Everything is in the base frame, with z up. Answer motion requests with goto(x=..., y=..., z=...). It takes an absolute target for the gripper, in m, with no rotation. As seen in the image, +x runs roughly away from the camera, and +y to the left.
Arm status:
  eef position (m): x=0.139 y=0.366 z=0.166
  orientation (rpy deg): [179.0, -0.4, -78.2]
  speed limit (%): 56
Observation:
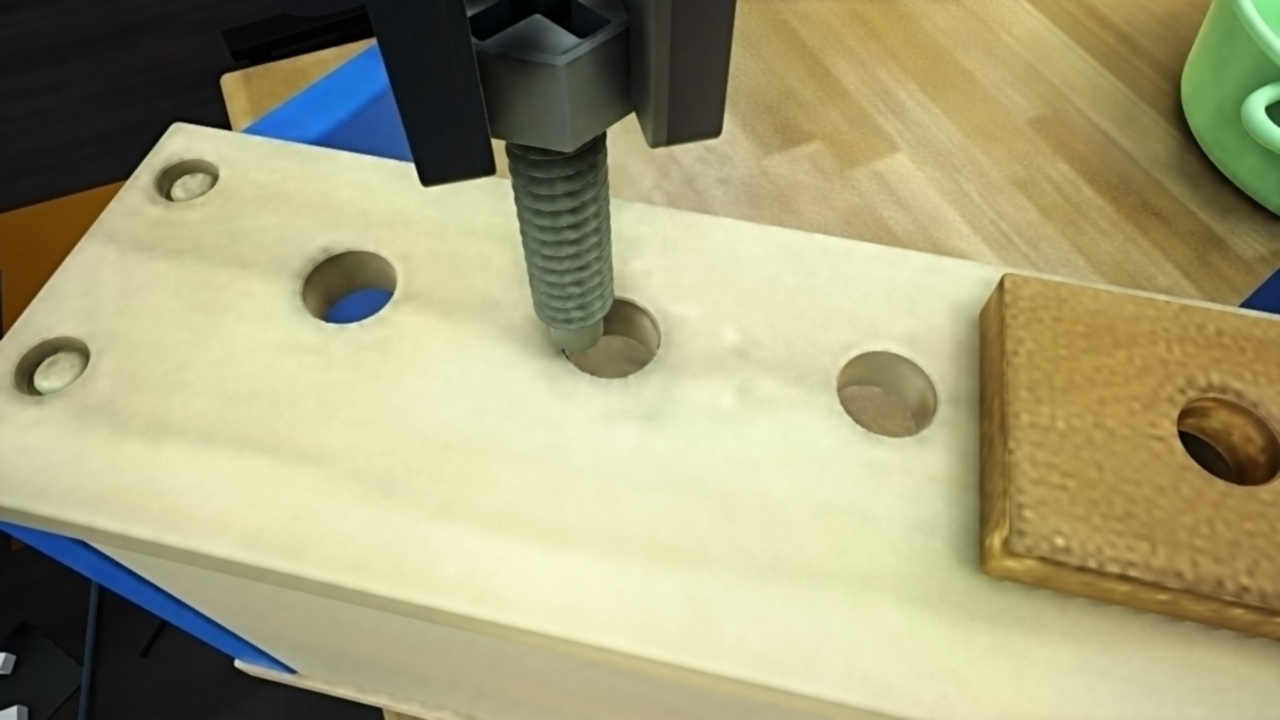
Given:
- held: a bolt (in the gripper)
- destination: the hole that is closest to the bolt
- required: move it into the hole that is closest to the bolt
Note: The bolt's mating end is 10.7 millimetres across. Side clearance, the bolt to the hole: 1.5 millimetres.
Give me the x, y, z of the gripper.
x=0.139 y=0.366 z=0.166
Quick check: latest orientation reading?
[179.0, -0.4, -78.2]
